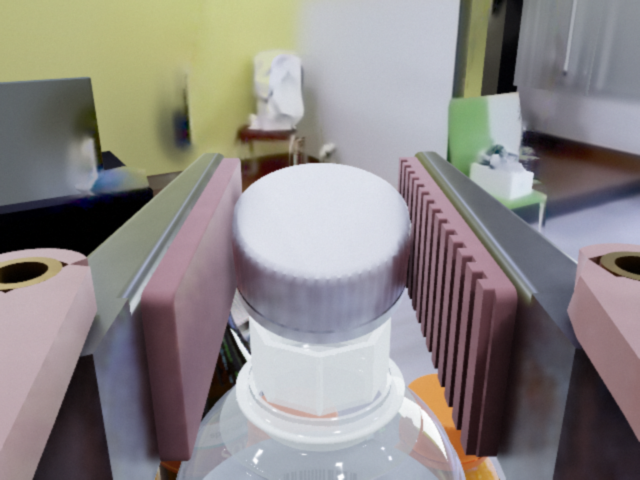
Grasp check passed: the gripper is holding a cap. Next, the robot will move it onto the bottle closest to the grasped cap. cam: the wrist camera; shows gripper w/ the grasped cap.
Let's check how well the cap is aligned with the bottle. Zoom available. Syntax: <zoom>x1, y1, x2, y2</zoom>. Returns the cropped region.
<zoom>180, 140, 430, 390</zoom>
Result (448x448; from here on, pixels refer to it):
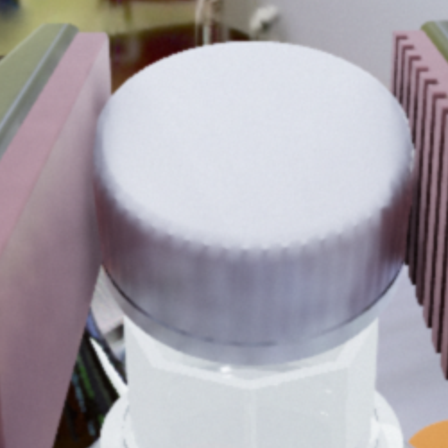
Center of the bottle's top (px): (250, 317)
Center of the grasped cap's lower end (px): (252, 244)
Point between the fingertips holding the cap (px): (250, 124)
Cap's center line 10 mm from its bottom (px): (252, 170)
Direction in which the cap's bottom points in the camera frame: [0.00, 0.73, 0.68]
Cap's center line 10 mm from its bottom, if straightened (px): (252, 151)
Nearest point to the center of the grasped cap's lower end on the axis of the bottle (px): (250, 263)
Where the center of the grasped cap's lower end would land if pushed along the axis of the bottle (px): (252, 296)

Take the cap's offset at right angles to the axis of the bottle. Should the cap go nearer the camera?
Yes

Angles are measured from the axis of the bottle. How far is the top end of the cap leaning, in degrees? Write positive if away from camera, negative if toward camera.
-20°
